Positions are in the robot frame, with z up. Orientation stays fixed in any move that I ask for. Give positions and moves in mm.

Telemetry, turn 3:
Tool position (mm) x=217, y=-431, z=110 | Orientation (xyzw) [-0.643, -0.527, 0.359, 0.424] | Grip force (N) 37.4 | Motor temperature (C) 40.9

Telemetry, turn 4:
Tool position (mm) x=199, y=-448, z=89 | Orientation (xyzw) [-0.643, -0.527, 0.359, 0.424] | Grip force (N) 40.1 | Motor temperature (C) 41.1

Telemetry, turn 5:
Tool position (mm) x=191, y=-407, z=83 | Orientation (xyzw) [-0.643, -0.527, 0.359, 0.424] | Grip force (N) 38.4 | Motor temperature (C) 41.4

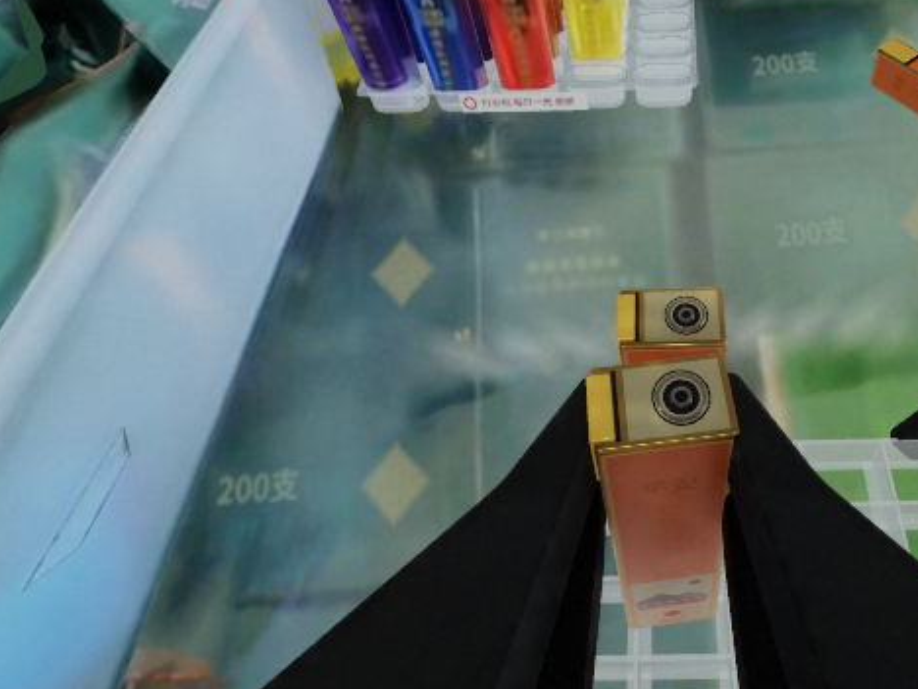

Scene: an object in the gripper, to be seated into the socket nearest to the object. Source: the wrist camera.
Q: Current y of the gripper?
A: -407
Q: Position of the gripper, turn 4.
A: x=199, y=-448, z=89
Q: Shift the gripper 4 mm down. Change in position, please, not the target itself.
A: x=0, y=0, z=-4
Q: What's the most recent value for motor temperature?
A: 41.4 C
